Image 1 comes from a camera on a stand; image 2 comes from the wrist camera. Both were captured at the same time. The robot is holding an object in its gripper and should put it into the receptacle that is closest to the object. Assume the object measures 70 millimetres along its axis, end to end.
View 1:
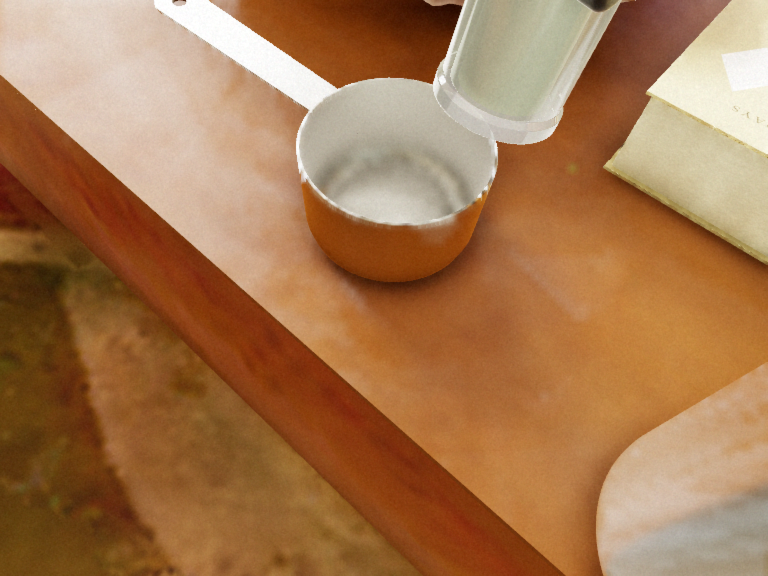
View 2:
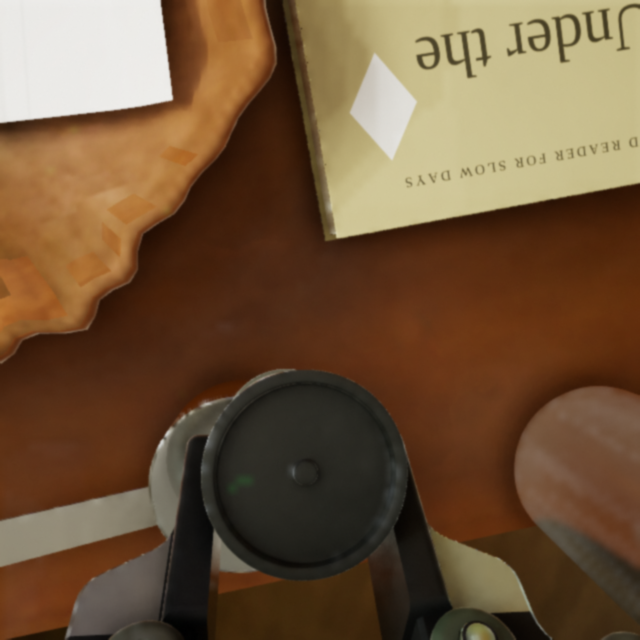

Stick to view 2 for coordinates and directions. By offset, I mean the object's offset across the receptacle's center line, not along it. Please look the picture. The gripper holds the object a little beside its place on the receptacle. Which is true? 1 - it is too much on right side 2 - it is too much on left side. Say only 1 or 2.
1
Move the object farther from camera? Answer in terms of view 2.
Yes
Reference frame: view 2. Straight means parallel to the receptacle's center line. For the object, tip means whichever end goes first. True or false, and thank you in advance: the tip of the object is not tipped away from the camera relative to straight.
False
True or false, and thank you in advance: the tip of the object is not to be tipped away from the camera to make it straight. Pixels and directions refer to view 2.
True
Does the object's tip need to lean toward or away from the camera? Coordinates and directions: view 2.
It needs to lean toward the camera.
